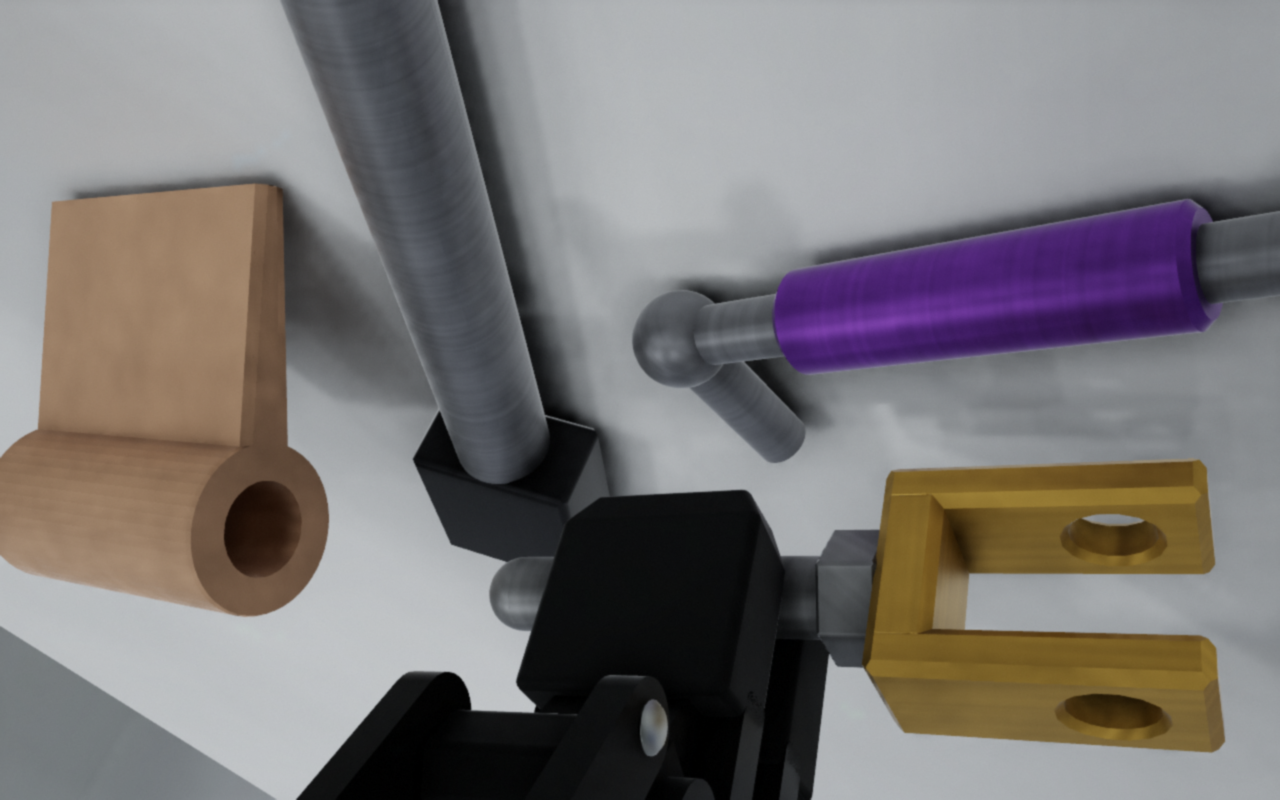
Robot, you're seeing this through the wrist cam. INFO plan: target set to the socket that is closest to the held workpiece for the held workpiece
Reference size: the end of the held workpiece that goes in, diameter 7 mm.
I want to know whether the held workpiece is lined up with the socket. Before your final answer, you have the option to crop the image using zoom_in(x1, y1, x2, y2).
zoom_in(130, 310, 600, 780)
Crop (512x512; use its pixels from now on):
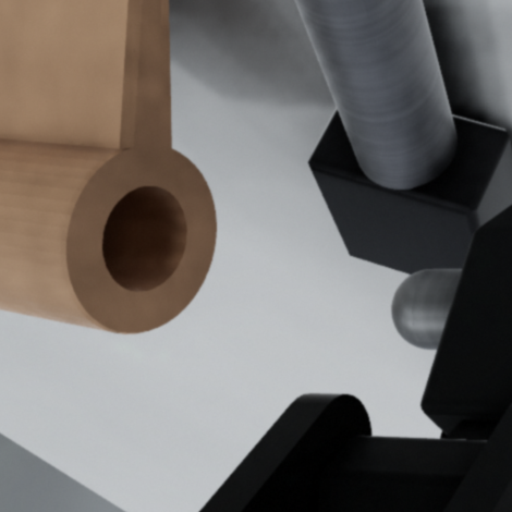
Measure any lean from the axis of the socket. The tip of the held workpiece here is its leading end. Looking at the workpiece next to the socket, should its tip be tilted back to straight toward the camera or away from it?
Its tip should be tilted back away from the camera.
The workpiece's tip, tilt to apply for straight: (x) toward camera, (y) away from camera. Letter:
y
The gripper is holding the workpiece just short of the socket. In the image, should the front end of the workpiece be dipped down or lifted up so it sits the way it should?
up
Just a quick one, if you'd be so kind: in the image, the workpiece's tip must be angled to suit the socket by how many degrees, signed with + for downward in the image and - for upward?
-7°
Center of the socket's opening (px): (146, 238)
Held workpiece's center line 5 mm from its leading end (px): (446, 309)
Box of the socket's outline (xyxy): [102, 186, 187, 291]
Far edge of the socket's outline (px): (185, 245)
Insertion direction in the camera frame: [-0.85, -0.04, 0.53]
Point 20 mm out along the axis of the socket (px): (289, 258)
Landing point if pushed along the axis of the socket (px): (139, 267)
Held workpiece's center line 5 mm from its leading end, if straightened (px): (443, 315)
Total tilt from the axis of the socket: 8°
